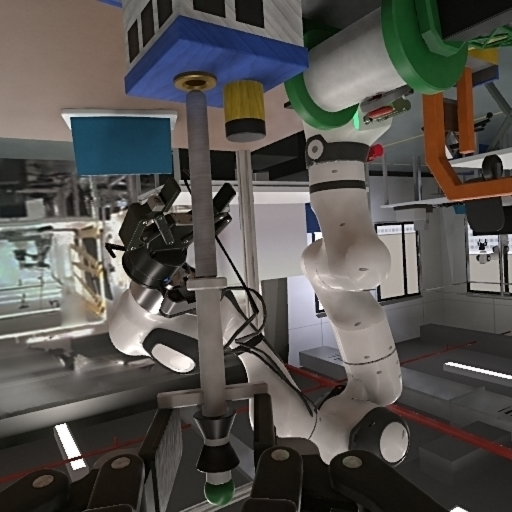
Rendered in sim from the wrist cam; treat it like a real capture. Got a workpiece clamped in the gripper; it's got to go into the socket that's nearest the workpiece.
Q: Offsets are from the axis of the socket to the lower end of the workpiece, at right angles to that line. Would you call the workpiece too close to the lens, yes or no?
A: Yes
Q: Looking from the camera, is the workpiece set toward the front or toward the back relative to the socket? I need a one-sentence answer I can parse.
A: It is set toward the front.
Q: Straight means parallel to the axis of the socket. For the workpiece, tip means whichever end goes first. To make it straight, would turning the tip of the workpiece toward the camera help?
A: Yes
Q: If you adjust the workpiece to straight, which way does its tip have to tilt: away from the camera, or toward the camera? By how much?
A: Toward the camera, 7 degrees
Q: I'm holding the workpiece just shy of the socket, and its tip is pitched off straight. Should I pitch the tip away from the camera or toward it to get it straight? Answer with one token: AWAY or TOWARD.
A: TOWARD
